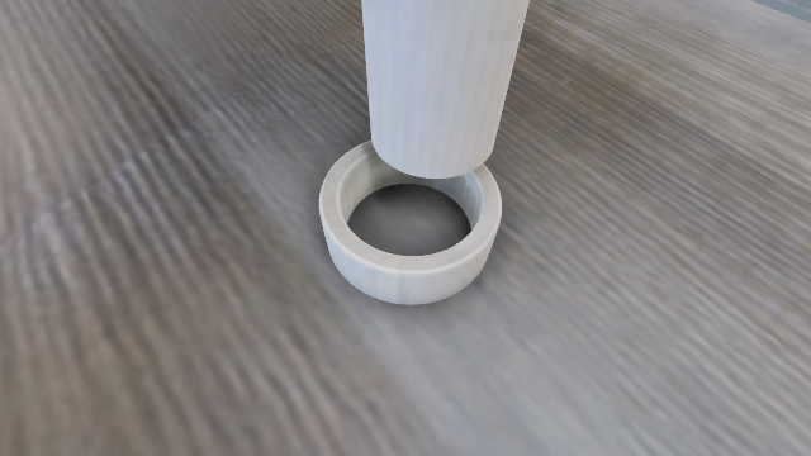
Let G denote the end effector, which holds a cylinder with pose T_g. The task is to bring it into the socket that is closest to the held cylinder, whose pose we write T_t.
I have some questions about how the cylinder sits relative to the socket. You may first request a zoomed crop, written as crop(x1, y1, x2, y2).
crop(240, 0, 610, 370)
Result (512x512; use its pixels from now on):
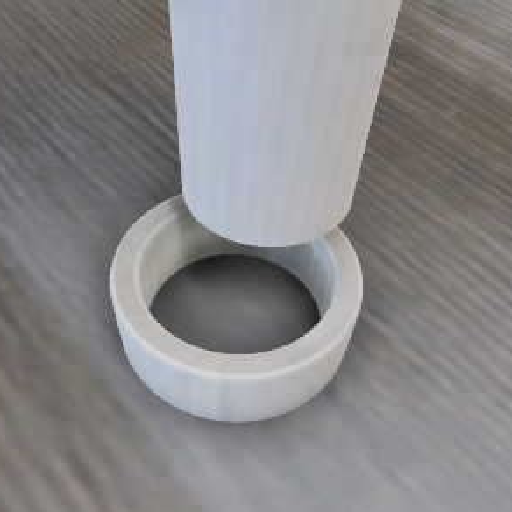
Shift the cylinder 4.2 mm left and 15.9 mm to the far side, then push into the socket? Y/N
No. That move goes the wrong way. Move the cylinder 4.2 mm left and 15.9 mm to the near side. Then push it straight in.
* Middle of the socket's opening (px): (236, 268)
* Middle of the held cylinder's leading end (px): (267, 186)
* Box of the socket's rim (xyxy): [135, 199, 337, 352]
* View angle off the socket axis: 41 degrees
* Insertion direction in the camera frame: [-0.02, 0.58, 0.81]
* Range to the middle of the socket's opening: 9.2 cm
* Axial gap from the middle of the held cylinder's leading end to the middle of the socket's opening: 4.0 mm
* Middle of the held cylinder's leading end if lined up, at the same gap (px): (237, 251)
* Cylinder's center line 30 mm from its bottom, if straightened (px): (283, 11)
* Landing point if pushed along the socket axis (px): (265, 203)
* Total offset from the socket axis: 16.5 mm
